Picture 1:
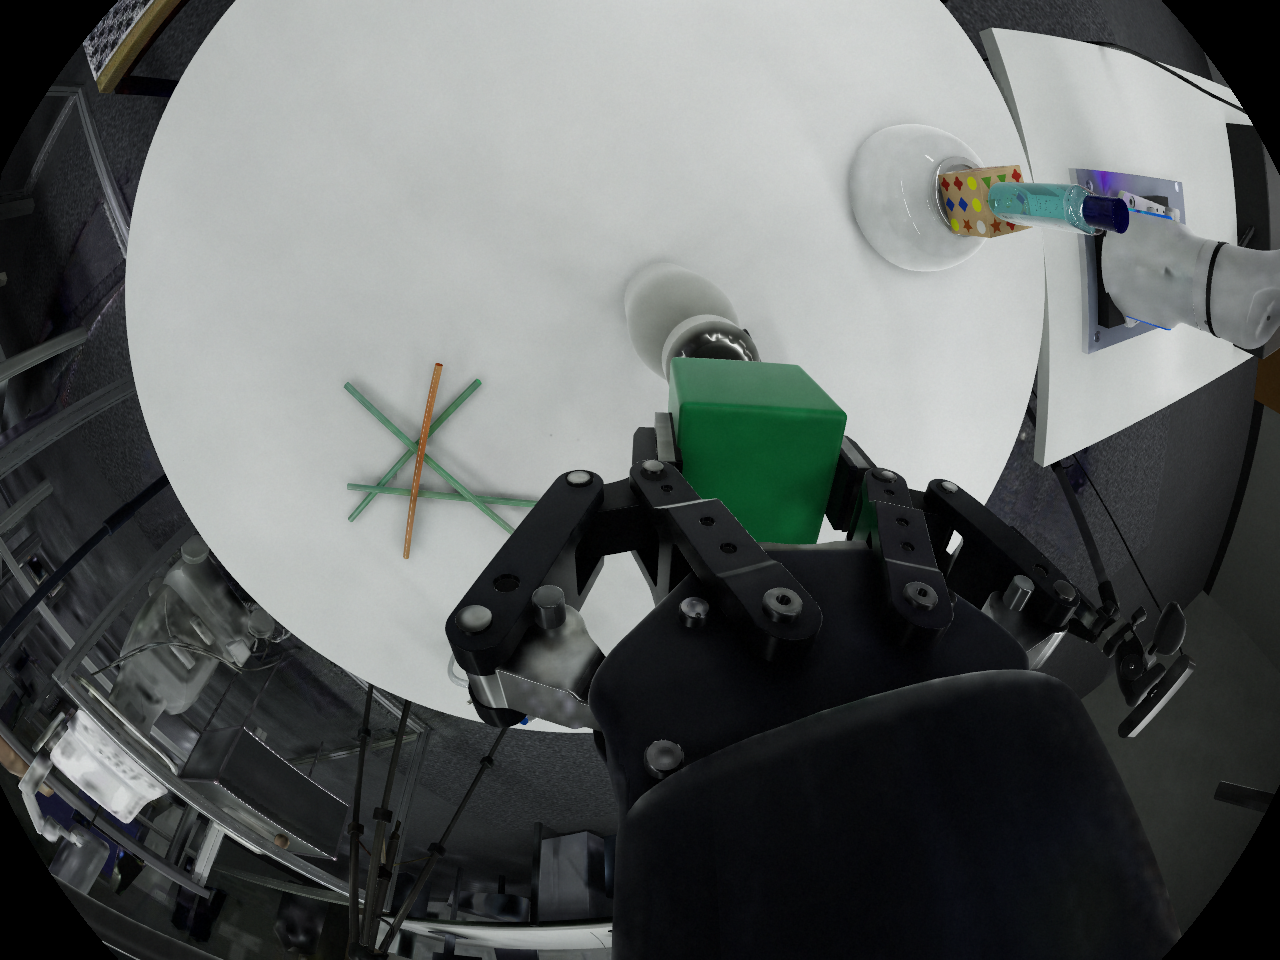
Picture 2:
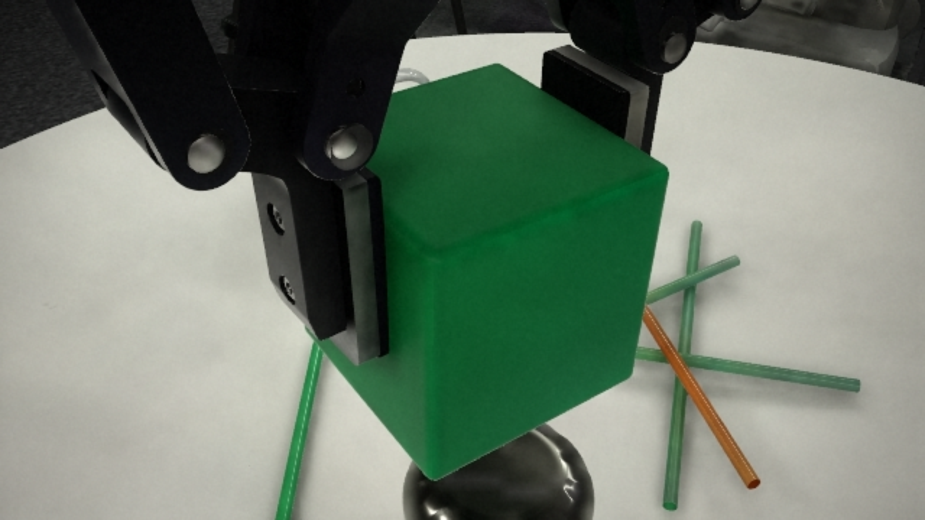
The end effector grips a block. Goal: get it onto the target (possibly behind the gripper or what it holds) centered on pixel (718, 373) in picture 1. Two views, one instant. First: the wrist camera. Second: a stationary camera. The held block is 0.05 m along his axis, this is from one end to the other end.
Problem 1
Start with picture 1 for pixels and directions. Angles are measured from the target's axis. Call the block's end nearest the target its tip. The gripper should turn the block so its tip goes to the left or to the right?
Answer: So the tip goes to the left.

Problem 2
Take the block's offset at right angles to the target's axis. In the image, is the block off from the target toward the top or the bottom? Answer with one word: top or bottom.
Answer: bottom

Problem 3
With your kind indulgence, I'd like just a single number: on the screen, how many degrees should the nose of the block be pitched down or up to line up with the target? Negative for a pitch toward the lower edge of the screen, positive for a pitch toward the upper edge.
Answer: -2°
